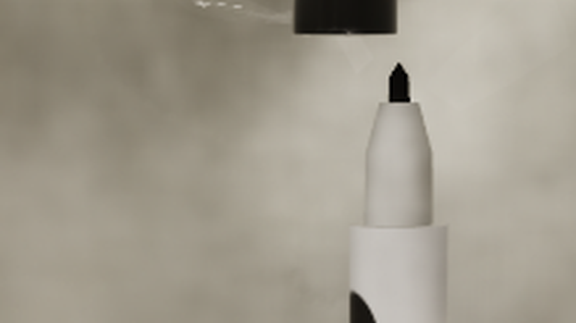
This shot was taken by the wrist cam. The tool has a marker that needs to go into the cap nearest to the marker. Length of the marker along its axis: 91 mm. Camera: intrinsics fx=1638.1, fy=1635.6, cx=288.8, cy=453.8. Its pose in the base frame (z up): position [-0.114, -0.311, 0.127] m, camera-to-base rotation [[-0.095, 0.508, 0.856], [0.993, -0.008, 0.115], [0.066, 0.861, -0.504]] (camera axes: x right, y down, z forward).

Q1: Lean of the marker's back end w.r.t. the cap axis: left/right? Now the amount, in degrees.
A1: Right, 1°
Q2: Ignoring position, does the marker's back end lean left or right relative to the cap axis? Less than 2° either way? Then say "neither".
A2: neither
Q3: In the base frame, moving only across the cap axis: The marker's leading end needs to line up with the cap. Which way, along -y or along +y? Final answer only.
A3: -y
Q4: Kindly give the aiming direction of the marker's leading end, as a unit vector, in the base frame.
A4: [-0.68, -0.03, -0.73]
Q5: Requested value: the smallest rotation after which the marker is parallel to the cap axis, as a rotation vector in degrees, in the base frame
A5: [0, 1, 0]
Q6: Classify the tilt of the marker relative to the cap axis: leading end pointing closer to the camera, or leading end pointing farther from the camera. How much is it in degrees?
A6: Farther, 1°
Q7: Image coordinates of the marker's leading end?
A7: [399, 61]
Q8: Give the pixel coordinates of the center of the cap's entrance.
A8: [345, 34]
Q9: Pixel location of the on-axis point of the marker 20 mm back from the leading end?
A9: [398, 263]
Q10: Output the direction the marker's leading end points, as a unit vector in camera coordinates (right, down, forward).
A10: [-0.01, -0.98, -0.22]
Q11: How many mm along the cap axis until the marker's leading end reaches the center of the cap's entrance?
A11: 2.5 mm
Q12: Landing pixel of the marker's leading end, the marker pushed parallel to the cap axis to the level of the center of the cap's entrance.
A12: [399, 35]
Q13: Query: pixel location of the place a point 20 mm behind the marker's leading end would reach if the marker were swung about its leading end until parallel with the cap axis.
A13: [396, 263]
